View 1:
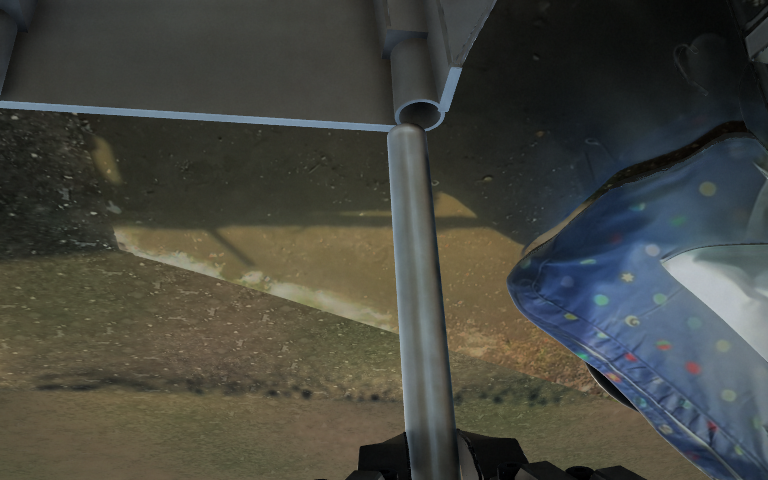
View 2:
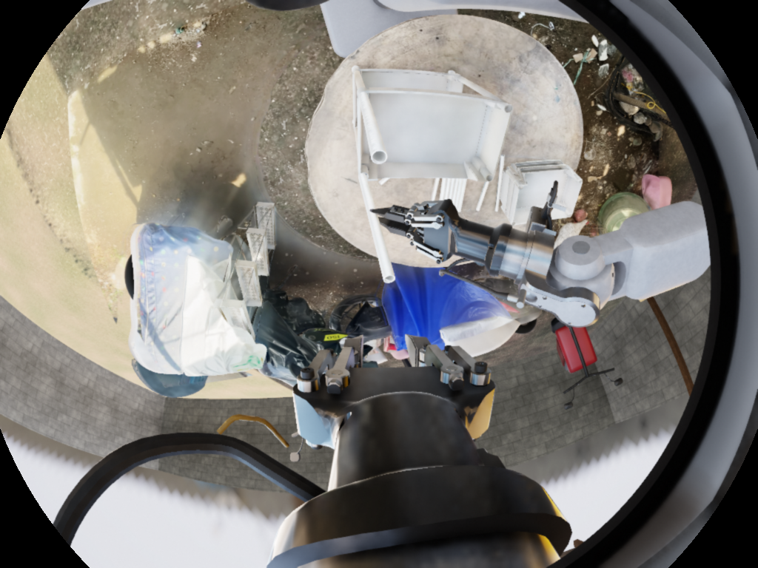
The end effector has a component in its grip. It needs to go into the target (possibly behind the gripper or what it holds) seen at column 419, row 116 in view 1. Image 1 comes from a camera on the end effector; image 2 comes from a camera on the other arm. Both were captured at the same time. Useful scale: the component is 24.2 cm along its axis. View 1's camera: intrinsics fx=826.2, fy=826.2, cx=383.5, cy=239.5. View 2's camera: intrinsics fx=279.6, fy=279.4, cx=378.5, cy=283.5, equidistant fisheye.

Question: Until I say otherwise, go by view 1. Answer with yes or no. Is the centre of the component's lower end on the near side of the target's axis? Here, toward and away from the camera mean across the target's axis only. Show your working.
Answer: View 1: leading end at (406, 136), target at (419, 116)
View 2: leading end at (362, 176), target at (363, 176)
Let g be the gap along the axis, d the offset away from view 1's camera, and s the offset to the right in view 1
s ≈ -5.3 mm
In view 1 it looks 6.6 mm out along the axis: 0.76 g + 0.65 d + 0.01 s = 6.6
In view 2 it looks -2.9 mm across the axis (right is positive): -0.99 d + 0.12 s = -2.9
Solving: g = 6.8 mm, d = 2.3 mm
Answer: no
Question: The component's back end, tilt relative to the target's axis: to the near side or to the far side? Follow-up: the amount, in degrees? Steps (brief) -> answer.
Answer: Leading end at (406, 136)
50 mm back along its center line: (416, 249)
If it were straight, that would be at (415, 255)
The difference has a component of 5.4 px to the near side
At about 1.58 px/mm, that's 5.4 / 1.58 = 3.4 mm
Its back end leans asin(3.4 / 50) = 4° that way, so its leading end points to the far side
Answer: near side, 4°
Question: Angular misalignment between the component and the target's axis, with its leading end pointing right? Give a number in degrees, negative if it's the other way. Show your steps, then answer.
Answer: Leading end at (406, 136)
50 mm back along its center line: (416, 249)
If it were straight, that would be at (415, 255)
The difference has a component of 0.7 px right
At about 3.07 px/mm, that's 0.7 / 3.07 = 0.2 mm
Its back end leans asin(0.2 / 50) = 0° that way
Answer: 0
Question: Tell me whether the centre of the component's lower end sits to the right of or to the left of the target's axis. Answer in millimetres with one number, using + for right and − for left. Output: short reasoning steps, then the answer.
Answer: Leading end at (406, 136), target at (419, 116)
Gap along the axis ≈ 6.9 mm
Pushed straight in, it lands at (405, 121)
Its miss has a component of 14.6 px left
Scale that way ≈ 2.76 px/mm
Offset = 14.6 / 2.76 = 5.3 mm
Answer: -5.3
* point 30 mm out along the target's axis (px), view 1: (425, 183)
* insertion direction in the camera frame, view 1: [-0.04, -0.85, 0.53]
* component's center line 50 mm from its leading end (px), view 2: (366, 190)
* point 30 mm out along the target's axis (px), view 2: (364, 185)
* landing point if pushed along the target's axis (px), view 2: (361, 174)
